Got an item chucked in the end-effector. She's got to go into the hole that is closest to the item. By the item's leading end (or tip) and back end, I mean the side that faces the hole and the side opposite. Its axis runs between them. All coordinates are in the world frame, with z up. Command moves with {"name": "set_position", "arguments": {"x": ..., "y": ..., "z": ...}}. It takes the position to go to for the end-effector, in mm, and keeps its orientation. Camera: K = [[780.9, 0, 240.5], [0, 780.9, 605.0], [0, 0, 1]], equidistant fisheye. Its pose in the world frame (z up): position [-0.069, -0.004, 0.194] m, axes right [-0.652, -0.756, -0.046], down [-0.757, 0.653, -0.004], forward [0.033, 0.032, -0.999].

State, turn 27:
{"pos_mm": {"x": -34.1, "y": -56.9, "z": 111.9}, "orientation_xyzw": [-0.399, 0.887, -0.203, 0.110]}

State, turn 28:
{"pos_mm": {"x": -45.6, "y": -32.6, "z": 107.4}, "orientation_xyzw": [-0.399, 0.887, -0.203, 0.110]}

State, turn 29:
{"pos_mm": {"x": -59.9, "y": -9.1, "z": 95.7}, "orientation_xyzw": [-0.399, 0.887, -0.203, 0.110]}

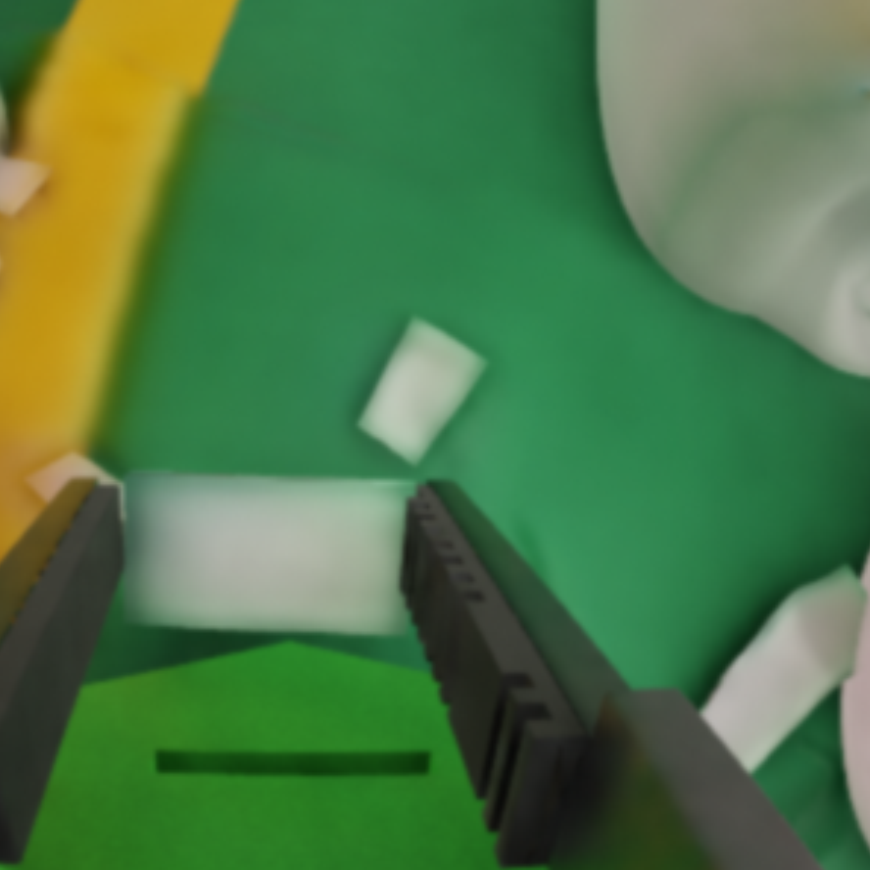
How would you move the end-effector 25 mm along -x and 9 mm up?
{"name": "set_position", "arguments": {"x": -84.9, "y": -9.1, "z": 104.7}}
